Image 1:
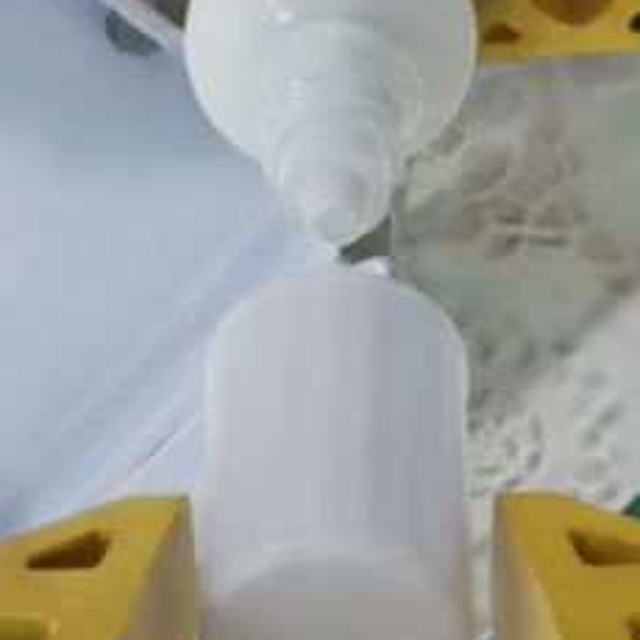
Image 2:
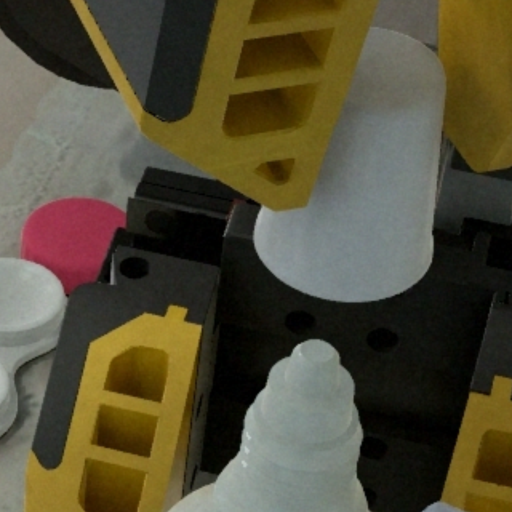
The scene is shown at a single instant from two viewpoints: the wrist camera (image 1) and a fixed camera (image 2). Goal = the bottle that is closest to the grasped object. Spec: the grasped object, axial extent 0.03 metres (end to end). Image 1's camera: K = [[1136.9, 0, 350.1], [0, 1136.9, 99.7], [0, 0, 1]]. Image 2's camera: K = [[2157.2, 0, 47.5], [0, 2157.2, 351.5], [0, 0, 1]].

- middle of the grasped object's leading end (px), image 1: (336, 374)
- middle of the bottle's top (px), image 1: (336, 225)
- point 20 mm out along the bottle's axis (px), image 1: (337, 335)
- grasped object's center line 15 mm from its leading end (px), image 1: (336, 491)
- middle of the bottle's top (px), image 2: (316, 350)
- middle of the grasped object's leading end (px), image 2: (342, 245)
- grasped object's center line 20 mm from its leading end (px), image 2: (359, 129)
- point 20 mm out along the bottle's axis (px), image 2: (333, 244)
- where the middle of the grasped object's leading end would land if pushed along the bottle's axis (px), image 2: (323, 363)
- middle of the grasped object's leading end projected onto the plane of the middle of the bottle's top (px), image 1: (336, 247)
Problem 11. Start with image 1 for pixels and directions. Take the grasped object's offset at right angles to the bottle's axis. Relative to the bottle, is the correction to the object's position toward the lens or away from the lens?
Toward the lens
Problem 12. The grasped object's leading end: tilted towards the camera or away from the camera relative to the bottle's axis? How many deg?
0°
